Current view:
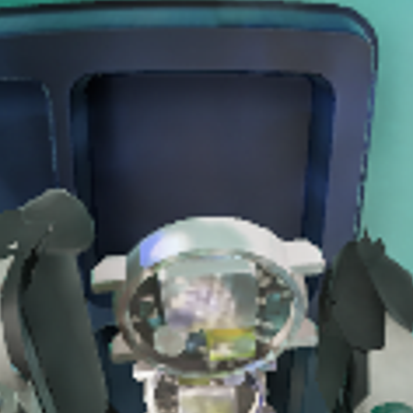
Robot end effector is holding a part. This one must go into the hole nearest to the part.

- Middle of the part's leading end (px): [208, 284]
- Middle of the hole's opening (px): [202, 197]
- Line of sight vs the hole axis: 20 degrees
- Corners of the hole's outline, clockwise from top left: [69, 75], [335, 75], [313, 306], [87, 309]
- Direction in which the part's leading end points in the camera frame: [-0.07, -0.76, 0.65]
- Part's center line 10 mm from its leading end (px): [211, 320]
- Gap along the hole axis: 37 mm
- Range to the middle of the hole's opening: 16.1 cm
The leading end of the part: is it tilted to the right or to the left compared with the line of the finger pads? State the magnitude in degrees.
3 degrees left
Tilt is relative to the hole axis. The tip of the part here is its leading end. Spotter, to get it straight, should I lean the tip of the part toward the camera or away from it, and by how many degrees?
Away from the camera, 15°
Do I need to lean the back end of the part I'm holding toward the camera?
Yes.
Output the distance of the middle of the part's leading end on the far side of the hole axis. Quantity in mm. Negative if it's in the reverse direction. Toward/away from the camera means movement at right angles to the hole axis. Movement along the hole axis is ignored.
5
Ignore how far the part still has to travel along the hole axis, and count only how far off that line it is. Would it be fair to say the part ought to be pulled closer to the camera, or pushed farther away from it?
pulled
